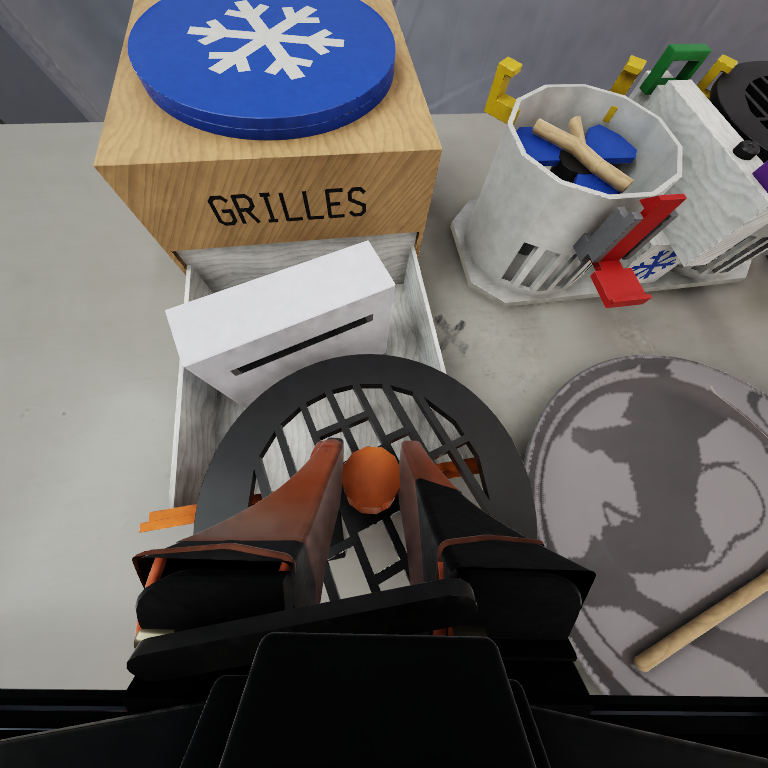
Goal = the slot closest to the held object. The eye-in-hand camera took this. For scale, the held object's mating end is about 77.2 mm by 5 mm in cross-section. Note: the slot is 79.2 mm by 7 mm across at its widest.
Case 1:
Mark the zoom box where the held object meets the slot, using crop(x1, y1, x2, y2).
crop(160, 160, 580, 580)
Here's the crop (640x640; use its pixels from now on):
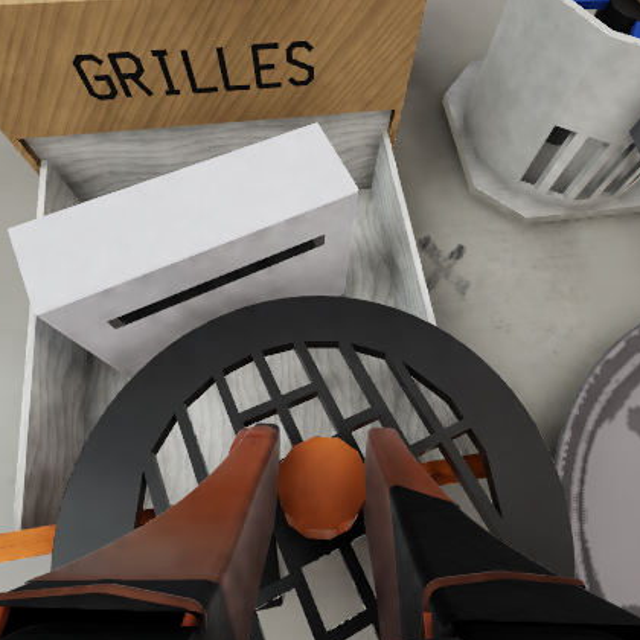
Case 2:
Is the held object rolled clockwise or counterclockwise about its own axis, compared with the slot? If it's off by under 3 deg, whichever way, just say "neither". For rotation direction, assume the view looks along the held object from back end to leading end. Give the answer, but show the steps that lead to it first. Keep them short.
Across its leading end, its midline runs from [199, 326] to [274, 299]
Matched to the slot, that would run from [200, 328] to [274, 297]
So it's rolled about 5° clockwise
Answer: Clockwise
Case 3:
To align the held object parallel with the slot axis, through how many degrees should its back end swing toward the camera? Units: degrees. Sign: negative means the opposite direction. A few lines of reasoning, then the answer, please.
If it were straight, the held object would be seen about 65° from end-on
It's seen about 54° from end-on
Its back end leans 65 - 54 = 11° toward the camera, so its leading end points away from the camera
Answer: -11
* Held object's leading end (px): [238, 312]
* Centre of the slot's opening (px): [223, 280]
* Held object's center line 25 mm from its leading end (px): [262, 365]
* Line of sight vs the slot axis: 60 deg
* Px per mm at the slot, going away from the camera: 1.3
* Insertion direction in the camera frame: [-0.45, -0.85, 0.28]
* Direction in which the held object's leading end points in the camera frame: [-0.44, -0.78, 0.45]
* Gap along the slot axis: 14.5 mm
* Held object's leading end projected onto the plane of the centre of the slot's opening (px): [223, 281]
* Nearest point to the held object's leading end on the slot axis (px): [238, 311]
